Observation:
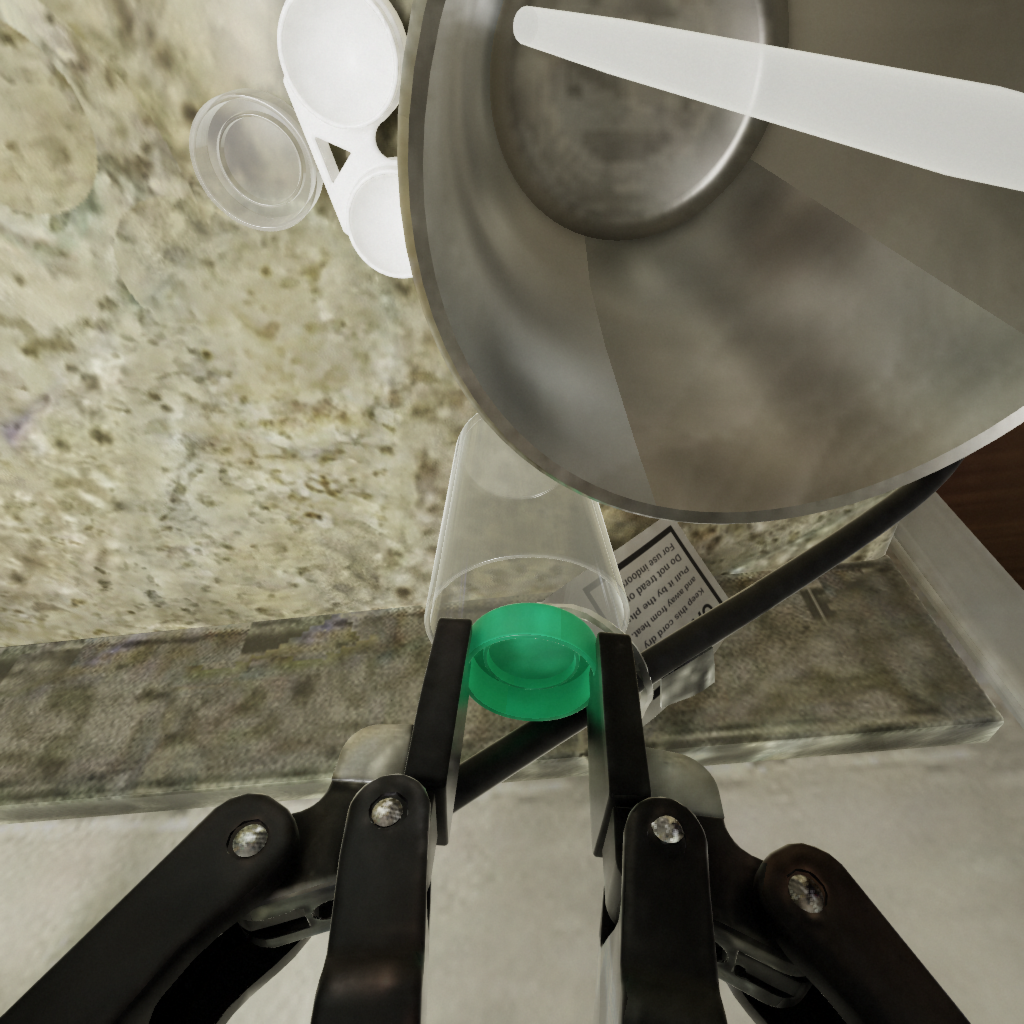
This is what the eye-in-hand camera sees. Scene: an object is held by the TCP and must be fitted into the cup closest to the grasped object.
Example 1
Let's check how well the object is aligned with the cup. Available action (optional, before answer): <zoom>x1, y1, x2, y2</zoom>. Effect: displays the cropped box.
<zoom>340, 370, 780, 810</zoom>
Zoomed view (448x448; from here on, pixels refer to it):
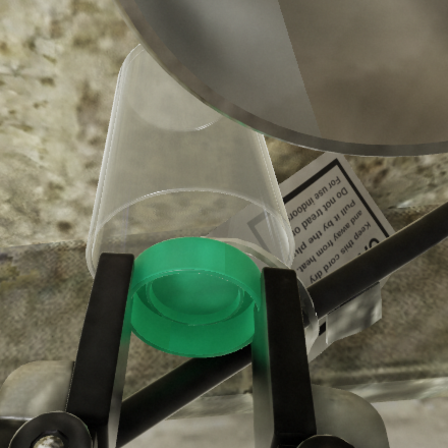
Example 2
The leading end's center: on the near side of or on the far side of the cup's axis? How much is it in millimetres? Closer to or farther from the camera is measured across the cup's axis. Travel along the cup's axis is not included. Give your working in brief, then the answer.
Leading end at (195, 282), cup at (190, 259)
Gap along the axis ≈ 14.3 mm
Pushed straight in, it lands at (192, 232)
Its miss has a component of 27.6 px to the near side
Scale that way ≈ 2.55 px/mm
Offset = 27.6 / 2.55 = 10.8 mm
So: 10.8 mm to the near side
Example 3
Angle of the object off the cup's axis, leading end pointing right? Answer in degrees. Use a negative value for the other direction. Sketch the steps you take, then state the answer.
Leading end at (195, 282)
10 mm back along its center line: (193, 319)
If it were straight, that would be at (197, 321)
The difference has a component of 4.4 px left
At about 4.76 px/mm, that's 4.4 / 4.76 = 0.9 mm
Its rear end leans asin(0.9 / 10) = 5° that way, so its leading end points right
So: +5
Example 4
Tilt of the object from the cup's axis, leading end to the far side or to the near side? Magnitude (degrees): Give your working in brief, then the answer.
If it were straight, the object would be seen about 55° from end-on
It's seen about 50° from end-on
Its rear end leans 55 - 50 = 5° to the near side, so its leading end points to the far side
So: 5° to the far side
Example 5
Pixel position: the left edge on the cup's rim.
(92, 265)
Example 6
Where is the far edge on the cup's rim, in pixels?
(193, 314)
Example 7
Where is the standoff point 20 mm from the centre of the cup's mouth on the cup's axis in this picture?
(194, 331)
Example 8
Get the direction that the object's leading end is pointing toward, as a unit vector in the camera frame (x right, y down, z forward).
[0.07, -0.60, 0.79]
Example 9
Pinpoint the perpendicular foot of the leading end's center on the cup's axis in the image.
(193, 309)
